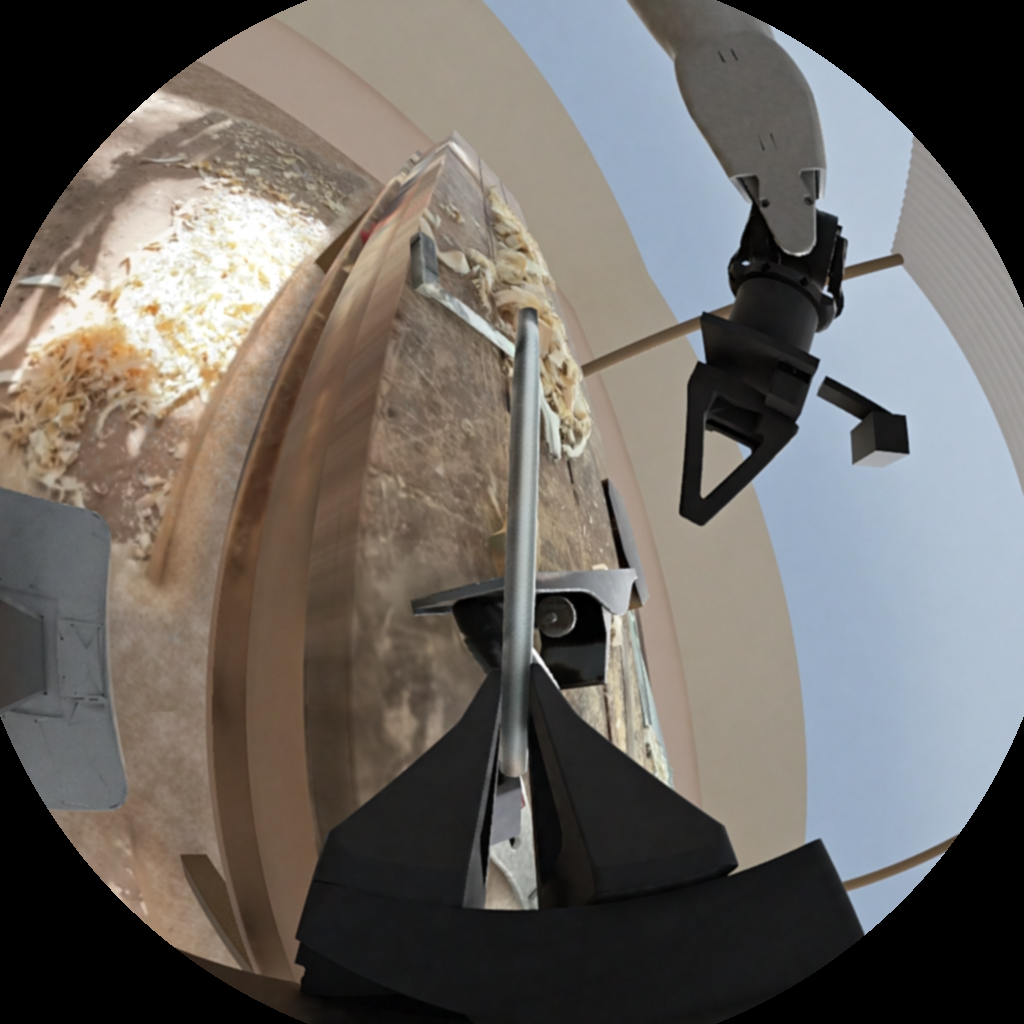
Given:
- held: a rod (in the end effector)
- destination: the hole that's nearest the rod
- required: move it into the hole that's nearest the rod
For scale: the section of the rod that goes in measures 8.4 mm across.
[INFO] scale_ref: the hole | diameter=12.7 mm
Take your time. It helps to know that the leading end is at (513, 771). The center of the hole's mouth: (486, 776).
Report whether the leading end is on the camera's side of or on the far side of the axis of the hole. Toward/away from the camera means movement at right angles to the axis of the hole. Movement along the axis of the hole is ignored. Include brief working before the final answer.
Leading end at (513, 771), hole at (486, 776)
Gap along the axis ≈ 3.7 mm
Pushed straight in, it lands at (513, 779)
Its miss has a component of 3.5 px towards the camera
Scale that way ≈ 1.72 px/mm
Offset = 3.5 / 1.72 = 2.0 mm
=> camera's side
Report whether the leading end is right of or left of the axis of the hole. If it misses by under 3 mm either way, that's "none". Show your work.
Leading end at (513, 771), hole at (486, 776)
Gap along the axis ≈ 3.7 mm
Pushed straight in, it lands at (513, 779)
Its miss has a component of 26.9 px right
Scale that way ≈ 3.12 px/mm
Offset = 26.9 / 3.12 = 8.6 mm
=> right
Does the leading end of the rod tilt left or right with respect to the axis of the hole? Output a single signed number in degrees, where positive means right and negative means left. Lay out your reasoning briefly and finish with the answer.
Leading end at (513, 771)
50 mm back along its center line: (519, 625)
If it were straight, that would be at (516, 625)
The difference has a component of 2.7 px right
At about 3.57 px/mm, that's 2.7 / 3.57 = 0.8 mm
Its tail end leans asin(0.8 / 50) = 1° that way, so its leading end points left
=> -1
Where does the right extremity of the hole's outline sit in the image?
(506, 776)
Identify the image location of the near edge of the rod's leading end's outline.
(513, 778)
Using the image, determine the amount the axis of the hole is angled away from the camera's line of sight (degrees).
53°
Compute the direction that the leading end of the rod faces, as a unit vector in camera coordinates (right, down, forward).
[-0.03, 1.00, -0.06]
